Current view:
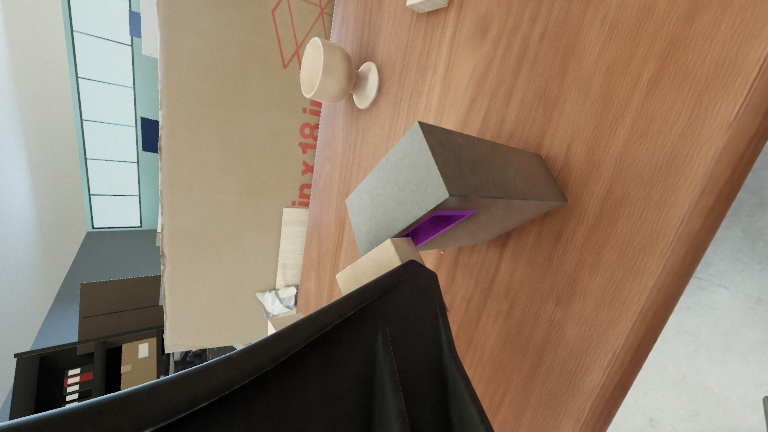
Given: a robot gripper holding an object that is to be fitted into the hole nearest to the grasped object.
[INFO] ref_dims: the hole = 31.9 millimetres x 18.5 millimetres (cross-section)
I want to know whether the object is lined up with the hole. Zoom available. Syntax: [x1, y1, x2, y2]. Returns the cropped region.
[220, 70, 510, 360]
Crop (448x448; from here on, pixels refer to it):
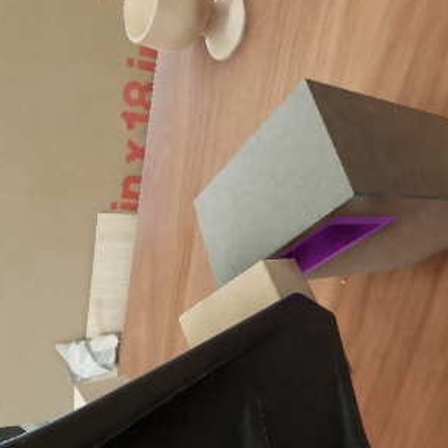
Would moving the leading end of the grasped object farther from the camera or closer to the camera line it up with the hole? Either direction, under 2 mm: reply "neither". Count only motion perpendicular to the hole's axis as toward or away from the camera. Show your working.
Leading end at [235, 287], hole at [312, 253]
Gap along the axis ≈ 3.4 mm
Pushed straight in, it lands at [232, 274]
Its miss has a component of 4.8 px closer to the camera
Scale that way ≈ 1.05 px/mm
Offset = 4.8 / 1.05 = 4.6 mm
So: Farther
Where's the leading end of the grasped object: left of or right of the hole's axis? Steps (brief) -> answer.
Leading end at [235, 287], hole at [312, 253]
Gap along the axis ≈ 3.4 mm
Pushed straight in, it lands at [232, 274]
Its miss has a component of 83.2 px left
Scale that way ≈ 4.02 px/mm
Offset = 83.2 / 4.02 = 20.7 mm
So: Left
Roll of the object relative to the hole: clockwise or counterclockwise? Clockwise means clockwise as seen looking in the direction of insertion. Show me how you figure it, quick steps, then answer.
Across its leading end, its midline runs from [197, 313] to [279, 258]
Matched to the hole, that would run from [209, 310] to [267, 260]
So it's rolled about 16° clockwise
So: Clockwise
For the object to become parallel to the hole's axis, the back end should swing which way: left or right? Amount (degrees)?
Left, 8 deg
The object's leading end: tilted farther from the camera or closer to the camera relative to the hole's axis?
Closer
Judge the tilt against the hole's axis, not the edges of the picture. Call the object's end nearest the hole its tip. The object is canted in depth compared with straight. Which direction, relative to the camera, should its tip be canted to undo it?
Away from the camera
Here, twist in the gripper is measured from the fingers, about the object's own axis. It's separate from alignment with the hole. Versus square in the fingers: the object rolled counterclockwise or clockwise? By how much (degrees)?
Clockwise, 6 deg
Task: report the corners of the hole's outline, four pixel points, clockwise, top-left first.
[249, 279], [329, 224], [382, 223], [300, 273]
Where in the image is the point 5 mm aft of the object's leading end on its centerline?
[244, 306]
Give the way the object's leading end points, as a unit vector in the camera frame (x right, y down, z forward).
[-0.42, -0.85, 0.32]
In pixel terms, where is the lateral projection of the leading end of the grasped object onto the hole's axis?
[317, 265]
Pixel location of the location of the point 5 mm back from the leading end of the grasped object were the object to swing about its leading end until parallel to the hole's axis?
[241, 307]
